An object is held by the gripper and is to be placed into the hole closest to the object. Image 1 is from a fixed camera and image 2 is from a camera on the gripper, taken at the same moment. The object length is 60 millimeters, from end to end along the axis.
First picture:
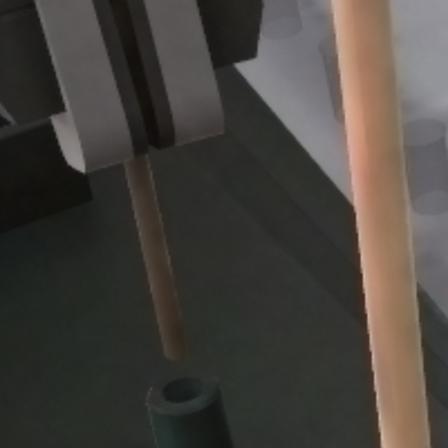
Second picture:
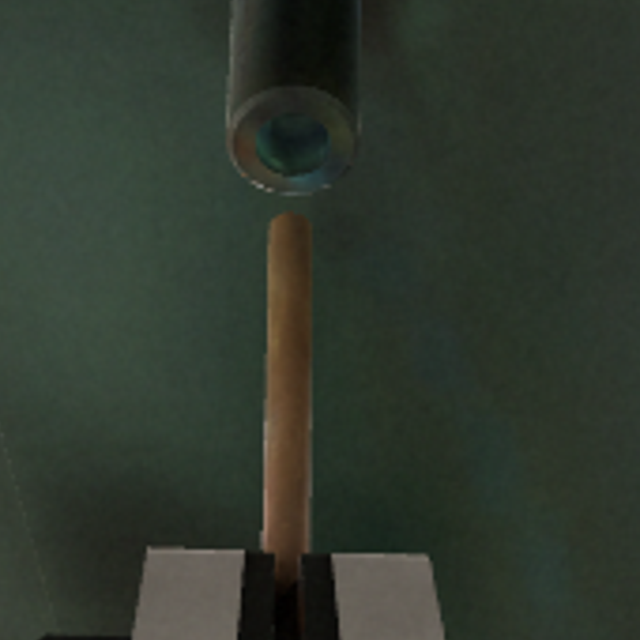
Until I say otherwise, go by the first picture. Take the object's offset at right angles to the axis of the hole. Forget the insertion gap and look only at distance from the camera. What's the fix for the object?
Move it away from the camera.
